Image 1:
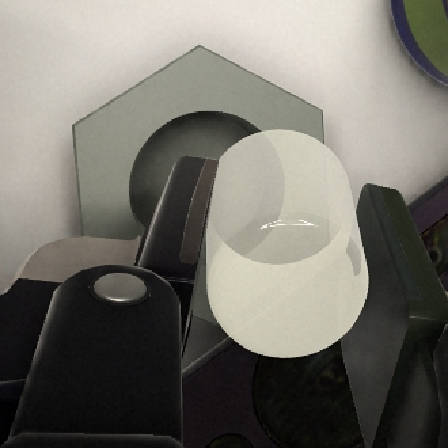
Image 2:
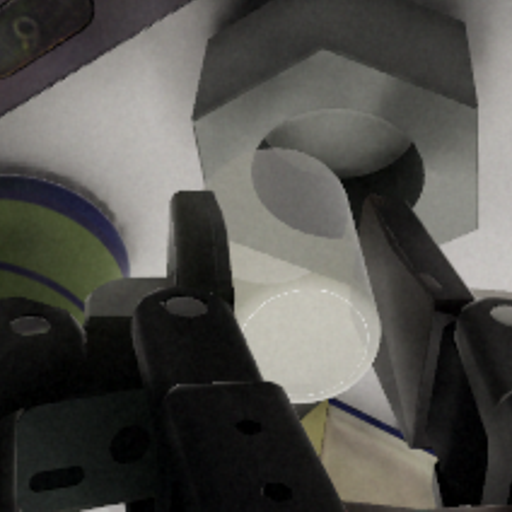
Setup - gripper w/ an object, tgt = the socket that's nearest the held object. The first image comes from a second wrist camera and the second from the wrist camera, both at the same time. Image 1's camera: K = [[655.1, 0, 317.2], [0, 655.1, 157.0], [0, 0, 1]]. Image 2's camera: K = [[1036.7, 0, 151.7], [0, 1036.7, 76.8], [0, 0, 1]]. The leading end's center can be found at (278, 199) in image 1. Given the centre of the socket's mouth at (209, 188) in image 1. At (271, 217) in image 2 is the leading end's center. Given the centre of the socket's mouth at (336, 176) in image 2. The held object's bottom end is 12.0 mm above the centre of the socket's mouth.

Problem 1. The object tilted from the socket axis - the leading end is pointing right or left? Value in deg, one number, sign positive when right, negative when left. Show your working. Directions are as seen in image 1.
Leading end at (278, 199)
30 mm back along its center line: (287, 271)
If it were straight, that would be at (332, 225)
The difference has a component of 42.0 px left
At about 6.74 px/mm, that's 42.0 / 6.74 = 6.2 mm
Its back end leans asin(6.2 / 30) = 12° that way, so its leading end points right
So: 12

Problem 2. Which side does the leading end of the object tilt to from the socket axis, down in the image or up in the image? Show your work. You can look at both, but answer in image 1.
Leading end at (278, 199)
30 mm back along its center line: (287, 271)
If it were straight, that would be at (332, 225)
The difference has a component of 44.7 px down in the image
At about 6.95 px/mm, that's 44.7 / 6.95 = 6.4 mm
Its back end leans asin(6.4 / 30) = 12° that way, so its leading end points up in the image
So: up

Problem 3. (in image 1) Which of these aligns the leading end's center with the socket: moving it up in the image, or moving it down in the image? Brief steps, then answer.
Leading end at (278, 199), socket at (209, 188)
Gap along the axis ≈ 12.0 mm
Pushed straight in, it lands at (263, 191)
Its miss has a component of 4.7 px down in the image
Scale that way ≈ 4.96 px/mm
Offset = 4.7 / 4.96 = 0.9 mm
So: up
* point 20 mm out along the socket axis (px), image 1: (227, 202)
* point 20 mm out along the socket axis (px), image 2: (334, 256)
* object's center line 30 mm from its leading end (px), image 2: (298, 321)
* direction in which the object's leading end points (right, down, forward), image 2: [-0.03, -0.38, 0.93]
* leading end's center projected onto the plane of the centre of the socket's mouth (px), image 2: (275, 172)
